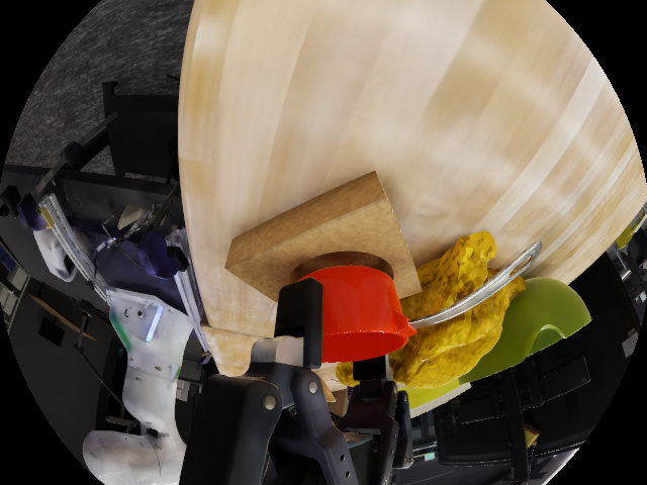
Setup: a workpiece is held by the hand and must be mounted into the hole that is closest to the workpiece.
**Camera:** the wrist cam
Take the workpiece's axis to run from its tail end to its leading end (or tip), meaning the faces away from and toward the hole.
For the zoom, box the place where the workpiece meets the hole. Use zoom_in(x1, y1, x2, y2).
zoom_in(240, 160, 460, 380)
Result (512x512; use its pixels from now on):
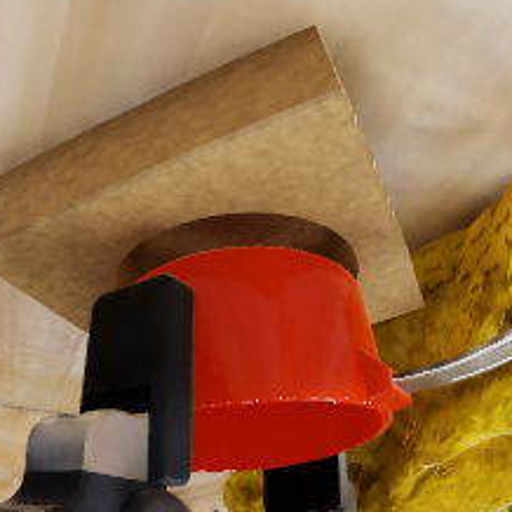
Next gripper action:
It's lined up and straight, so push it straight in.
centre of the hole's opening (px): (236, 291)
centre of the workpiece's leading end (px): (239, 313)
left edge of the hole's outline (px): (115, 301)
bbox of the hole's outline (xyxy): [112, 212, 358, 344]
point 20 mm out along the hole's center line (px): (243, 364)
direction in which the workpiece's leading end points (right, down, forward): [-0.03, -0.75, 0.66]
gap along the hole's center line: 6.3 mm
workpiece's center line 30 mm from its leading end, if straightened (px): (249, 431)
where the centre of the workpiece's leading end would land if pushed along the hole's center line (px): (237, 291)
